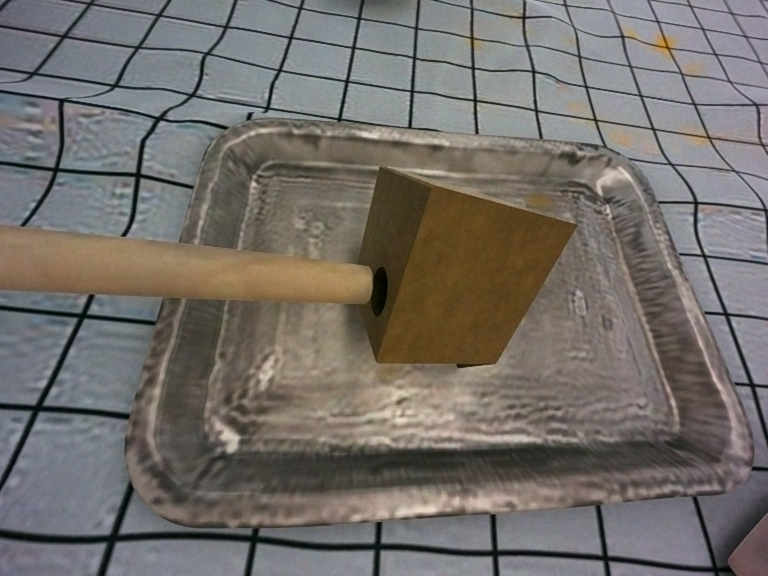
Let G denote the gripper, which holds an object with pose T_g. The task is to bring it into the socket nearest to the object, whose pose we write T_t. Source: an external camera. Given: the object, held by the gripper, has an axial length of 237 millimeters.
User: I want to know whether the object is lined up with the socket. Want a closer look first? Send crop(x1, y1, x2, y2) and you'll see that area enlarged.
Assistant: crop(240, 230, 420, 410)
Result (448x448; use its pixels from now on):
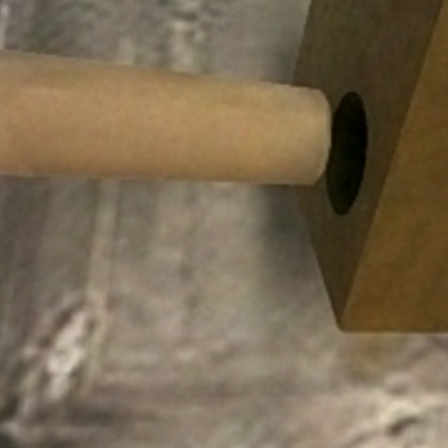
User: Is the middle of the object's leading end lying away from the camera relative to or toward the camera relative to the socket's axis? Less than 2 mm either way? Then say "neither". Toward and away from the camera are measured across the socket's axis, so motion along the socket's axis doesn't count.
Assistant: neither
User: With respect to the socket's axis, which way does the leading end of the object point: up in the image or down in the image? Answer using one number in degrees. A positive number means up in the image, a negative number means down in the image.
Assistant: 1
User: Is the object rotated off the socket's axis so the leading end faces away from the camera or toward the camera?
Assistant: toward
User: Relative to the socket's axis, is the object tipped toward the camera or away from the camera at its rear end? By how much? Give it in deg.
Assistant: away, 4°
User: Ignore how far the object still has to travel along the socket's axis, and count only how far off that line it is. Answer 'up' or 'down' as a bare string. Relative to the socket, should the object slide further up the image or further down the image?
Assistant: down
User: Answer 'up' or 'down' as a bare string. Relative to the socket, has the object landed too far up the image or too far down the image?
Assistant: up
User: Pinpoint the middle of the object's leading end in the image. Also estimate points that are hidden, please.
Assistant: [322, 138]
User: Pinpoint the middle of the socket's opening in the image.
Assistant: [344, 153]
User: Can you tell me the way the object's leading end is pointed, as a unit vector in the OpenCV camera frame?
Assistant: [0.96, 0.08, 0.27]
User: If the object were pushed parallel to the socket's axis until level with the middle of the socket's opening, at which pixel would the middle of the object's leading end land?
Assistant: [344, 140]
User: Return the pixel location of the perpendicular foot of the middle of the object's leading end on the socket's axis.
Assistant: [322, 151]
